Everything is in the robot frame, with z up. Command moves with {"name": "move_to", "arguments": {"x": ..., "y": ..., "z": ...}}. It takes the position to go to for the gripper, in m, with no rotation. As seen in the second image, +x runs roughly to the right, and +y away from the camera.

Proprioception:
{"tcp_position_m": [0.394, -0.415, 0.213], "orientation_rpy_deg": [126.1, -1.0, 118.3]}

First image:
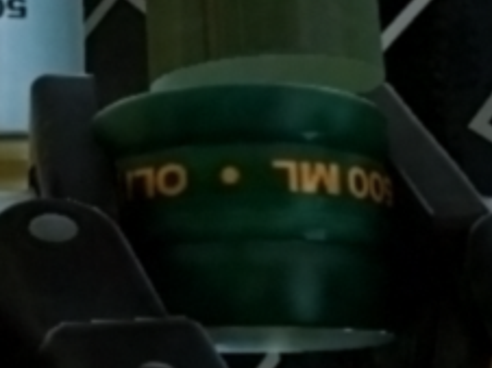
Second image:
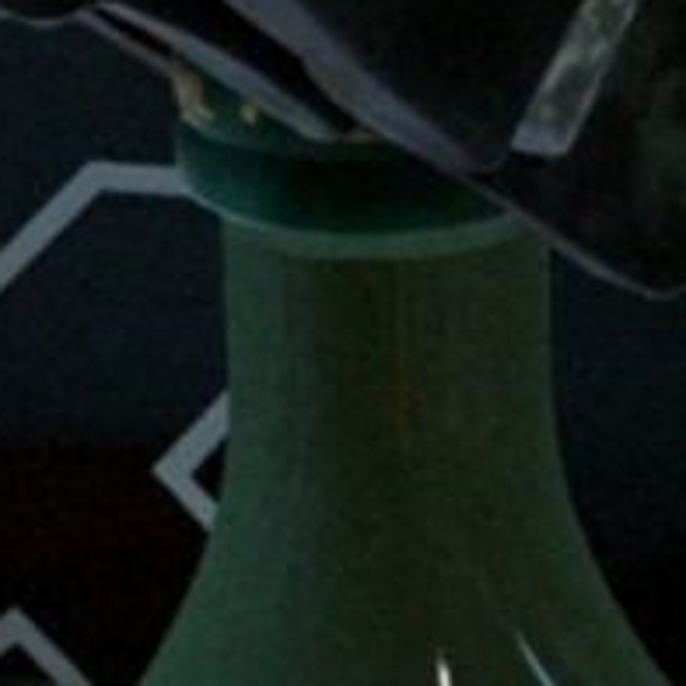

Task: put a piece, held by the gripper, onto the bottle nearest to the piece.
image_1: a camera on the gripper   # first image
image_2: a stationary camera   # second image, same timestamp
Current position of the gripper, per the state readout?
[0.394, -0.415, 0.213]
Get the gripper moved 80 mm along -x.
{"name": "move_to", "arguments": {"x": 0.314, "y": -0.415, "z": 0.213}}
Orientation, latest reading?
[126.1, -1.0, 118.3]
